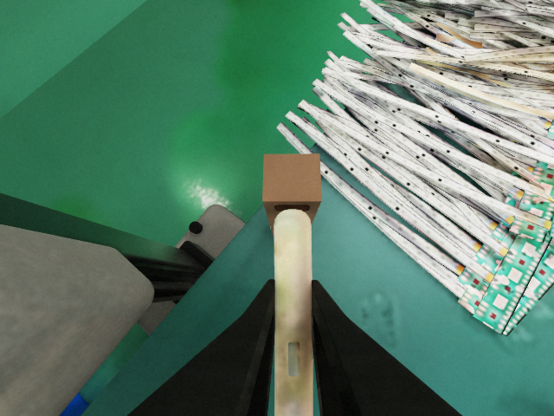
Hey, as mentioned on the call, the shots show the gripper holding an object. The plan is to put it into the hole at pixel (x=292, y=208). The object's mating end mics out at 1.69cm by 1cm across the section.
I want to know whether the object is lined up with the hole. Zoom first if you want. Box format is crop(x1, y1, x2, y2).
crop(140, 130, 390, 380)
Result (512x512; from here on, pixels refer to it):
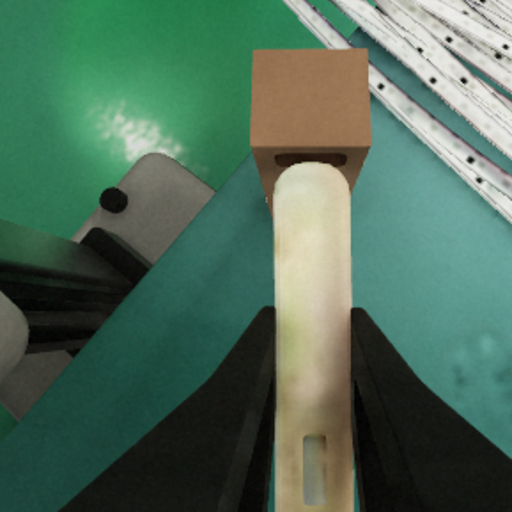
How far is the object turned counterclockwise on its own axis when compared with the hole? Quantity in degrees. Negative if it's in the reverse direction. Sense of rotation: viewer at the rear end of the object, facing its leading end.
-2
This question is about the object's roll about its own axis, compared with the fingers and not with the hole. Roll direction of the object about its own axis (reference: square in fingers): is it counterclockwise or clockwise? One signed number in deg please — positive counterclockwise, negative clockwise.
-2
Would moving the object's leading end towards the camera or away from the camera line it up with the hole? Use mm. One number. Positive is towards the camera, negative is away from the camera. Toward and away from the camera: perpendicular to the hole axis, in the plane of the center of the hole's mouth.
-18.6
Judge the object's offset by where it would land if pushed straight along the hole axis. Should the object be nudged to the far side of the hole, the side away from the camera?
Yes
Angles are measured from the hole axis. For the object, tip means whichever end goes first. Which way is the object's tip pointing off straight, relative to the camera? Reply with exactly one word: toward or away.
toward
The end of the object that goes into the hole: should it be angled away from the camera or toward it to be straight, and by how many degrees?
Away from the camera, 15°
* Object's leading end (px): (311, 162)
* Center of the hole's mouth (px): (310, 160)
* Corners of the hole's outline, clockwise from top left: (274, 153), (348, 153), (344, 166), (276, 166)
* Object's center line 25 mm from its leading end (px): (312, 275)
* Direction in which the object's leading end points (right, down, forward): [0.00, -1.00, 0.05]
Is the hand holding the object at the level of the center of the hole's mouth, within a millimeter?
No
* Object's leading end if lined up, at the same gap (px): (311, 184)
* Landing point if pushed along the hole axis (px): (311, 136)
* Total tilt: 15°
